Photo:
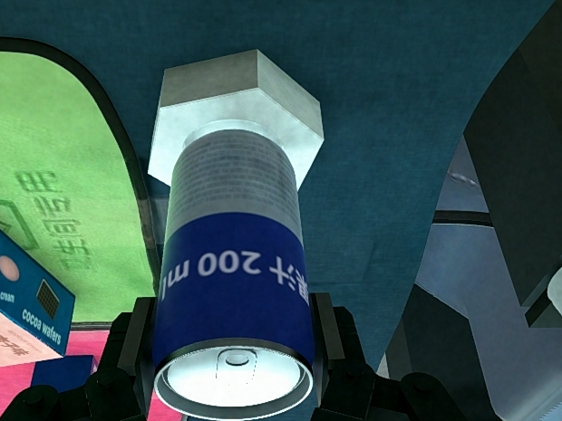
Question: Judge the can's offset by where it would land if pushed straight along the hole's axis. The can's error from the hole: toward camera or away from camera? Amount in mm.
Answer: Toward camera, 29.1 mm.
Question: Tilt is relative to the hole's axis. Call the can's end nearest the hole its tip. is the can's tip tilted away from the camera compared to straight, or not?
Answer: yes
